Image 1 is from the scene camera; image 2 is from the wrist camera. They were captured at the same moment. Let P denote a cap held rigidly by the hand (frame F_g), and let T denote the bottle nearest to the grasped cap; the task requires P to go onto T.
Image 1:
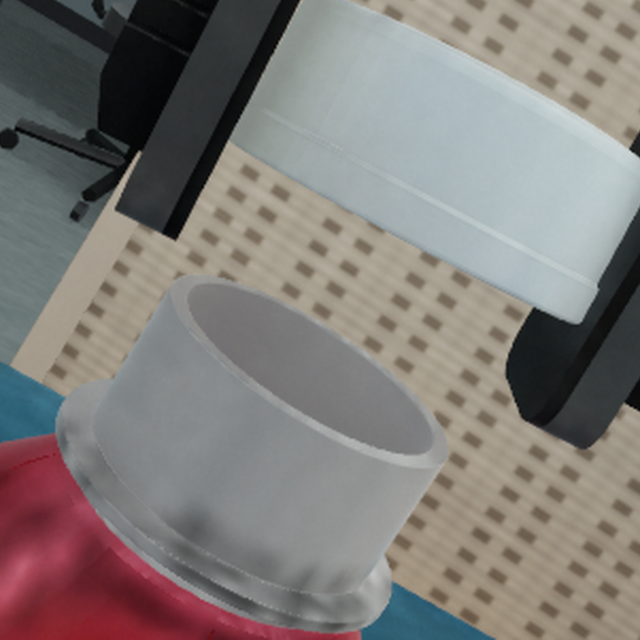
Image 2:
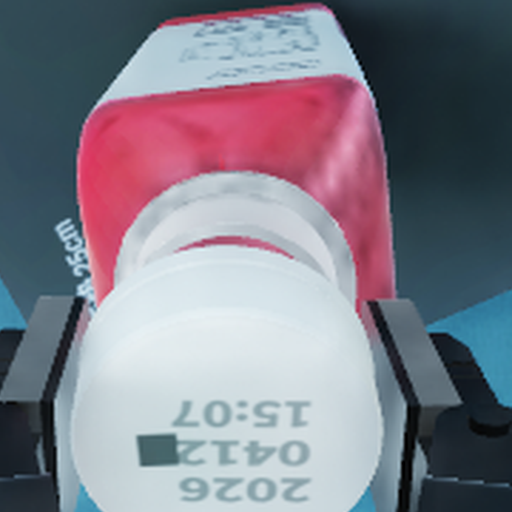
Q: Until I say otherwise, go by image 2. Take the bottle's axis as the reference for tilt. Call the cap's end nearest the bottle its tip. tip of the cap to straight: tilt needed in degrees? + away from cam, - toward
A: +7.9°
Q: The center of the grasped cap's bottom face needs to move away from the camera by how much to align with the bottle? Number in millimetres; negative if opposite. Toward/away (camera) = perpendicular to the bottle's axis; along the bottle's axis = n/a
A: 0.4
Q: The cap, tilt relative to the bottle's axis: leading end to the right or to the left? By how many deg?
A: 4.2° left
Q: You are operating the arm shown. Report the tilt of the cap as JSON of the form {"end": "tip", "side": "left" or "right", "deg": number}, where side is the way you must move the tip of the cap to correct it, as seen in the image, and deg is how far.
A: {"end": "tip", "side": "right", "deg": 4.2}
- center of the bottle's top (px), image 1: [313, 363]
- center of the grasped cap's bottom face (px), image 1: [401, 230]
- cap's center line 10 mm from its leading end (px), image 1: [448, 143]
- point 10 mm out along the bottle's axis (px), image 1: [364, 285]
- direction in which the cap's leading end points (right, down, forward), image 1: [-0.47, 0.88, 0.04]
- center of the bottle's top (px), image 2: [231, 330]
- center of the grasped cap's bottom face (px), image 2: [225, 375]
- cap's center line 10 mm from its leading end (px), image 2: [226, 417]
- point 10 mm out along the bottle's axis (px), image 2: [228, 357]
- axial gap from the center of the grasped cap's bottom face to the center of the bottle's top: 17.0 mm
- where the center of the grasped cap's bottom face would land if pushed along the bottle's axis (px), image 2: [230, 327]
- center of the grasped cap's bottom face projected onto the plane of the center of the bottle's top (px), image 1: [313, 365]
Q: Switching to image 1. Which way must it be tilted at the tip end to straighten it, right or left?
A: left
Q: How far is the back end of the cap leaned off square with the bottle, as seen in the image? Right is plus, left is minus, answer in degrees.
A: -4.9°
